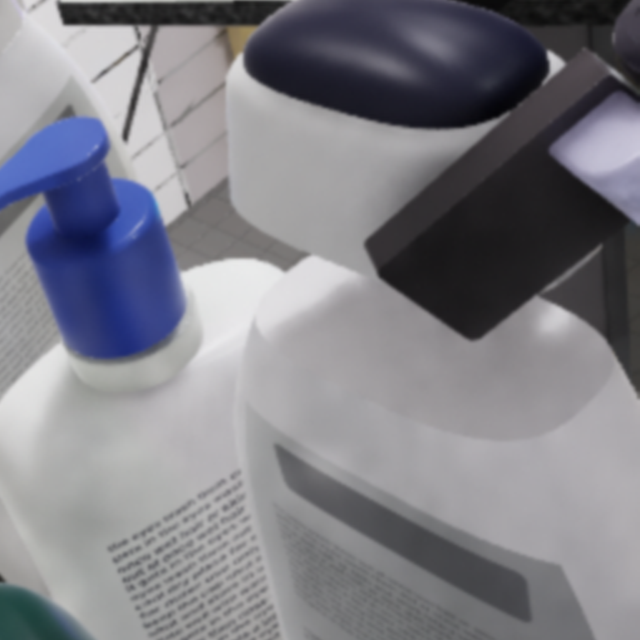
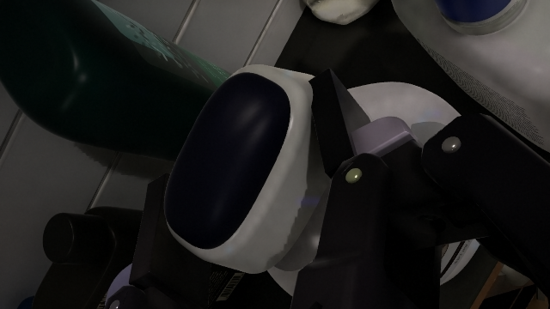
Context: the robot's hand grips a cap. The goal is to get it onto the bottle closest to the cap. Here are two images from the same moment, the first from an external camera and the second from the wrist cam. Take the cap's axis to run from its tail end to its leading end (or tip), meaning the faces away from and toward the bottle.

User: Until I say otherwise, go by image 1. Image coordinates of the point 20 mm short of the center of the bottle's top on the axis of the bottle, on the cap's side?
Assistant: (404, 244)
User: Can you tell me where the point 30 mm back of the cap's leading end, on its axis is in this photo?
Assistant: (383, 39)
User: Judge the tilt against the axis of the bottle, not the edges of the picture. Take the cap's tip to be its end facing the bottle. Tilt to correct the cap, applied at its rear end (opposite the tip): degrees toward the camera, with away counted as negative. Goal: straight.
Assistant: 2°
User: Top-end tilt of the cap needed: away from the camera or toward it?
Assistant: The top end needs tilting 2° toward the camera.
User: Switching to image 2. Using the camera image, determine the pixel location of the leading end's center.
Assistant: (274, 172)
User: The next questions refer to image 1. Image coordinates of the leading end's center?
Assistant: (404, 205)
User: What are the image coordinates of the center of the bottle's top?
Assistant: (420, 333)
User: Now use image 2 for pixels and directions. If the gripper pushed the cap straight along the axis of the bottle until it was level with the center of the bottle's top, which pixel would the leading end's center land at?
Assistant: (314, 183)
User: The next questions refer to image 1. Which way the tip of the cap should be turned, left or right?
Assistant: It should be turned to the right.
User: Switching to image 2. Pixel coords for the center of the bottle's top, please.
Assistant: (308, 182)
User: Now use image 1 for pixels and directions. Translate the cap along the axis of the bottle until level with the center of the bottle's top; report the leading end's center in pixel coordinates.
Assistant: (425, 325)
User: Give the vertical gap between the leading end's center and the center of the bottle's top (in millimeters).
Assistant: 26.4 mm
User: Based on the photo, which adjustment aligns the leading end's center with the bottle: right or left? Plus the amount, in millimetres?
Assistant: left, 1.0 mm
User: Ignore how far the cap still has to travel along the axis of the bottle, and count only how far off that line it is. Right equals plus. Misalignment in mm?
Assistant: 1.0 mm
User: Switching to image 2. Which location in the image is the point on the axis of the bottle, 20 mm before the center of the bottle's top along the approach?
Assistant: (279, 174)
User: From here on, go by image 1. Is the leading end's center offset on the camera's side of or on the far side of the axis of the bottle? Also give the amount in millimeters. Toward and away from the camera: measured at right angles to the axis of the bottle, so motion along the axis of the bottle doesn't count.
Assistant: far side, 1.7 mm
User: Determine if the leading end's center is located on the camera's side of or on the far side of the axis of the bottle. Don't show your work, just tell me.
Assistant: far side
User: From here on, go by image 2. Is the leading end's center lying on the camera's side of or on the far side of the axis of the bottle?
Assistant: camera's side
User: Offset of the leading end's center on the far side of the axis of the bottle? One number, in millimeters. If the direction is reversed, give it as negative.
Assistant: -2.0
